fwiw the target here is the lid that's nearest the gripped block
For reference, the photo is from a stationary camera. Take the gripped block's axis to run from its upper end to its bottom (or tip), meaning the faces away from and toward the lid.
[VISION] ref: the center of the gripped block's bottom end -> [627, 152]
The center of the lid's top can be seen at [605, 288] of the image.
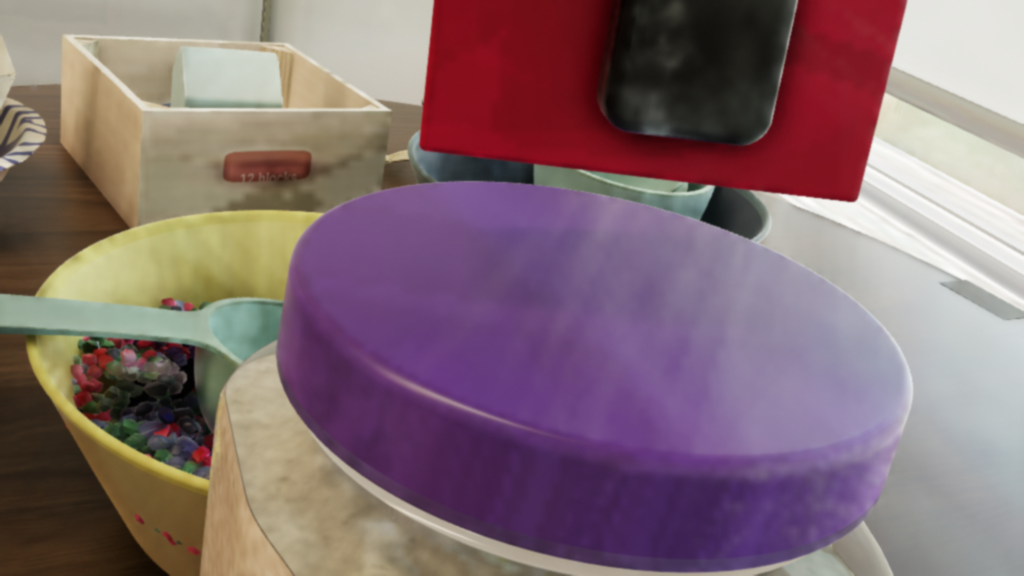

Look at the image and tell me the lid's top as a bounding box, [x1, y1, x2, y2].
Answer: [296, 178, 914, 462]
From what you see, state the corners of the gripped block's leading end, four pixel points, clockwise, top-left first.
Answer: [426, 107], [798, 153], [859, 204], [418, 151]
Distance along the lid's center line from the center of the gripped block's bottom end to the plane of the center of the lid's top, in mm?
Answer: 21.7 mm
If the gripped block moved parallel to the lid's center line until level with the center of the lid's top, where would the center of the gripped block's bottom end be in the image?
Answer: [594, 287]
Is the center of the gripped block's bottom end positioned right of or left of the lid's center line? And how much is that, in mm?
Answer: left, 1.5 mm
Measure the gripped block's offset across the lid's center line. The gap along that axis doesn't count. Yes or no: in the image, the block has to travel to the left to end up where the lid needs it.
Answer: No
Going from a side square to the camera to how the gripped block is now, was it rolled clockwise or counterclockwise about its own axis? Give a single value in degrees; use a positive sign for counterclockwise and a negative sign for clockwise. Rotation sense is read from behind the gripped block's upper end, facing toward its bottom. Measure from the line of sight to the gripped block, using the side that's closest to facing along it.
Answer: 10
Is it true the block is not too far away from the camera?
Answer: Yes
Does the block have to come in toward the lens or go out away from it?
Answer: out
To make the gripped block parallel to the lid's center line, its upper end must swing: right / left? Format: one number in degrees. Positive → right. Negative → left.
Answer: 4
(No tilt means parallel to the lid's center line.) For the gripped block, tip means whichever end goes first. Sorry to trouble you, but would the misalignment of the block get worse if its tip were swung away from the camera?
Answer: No
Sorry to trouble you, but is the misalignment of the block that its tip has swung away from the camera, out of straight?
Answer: No
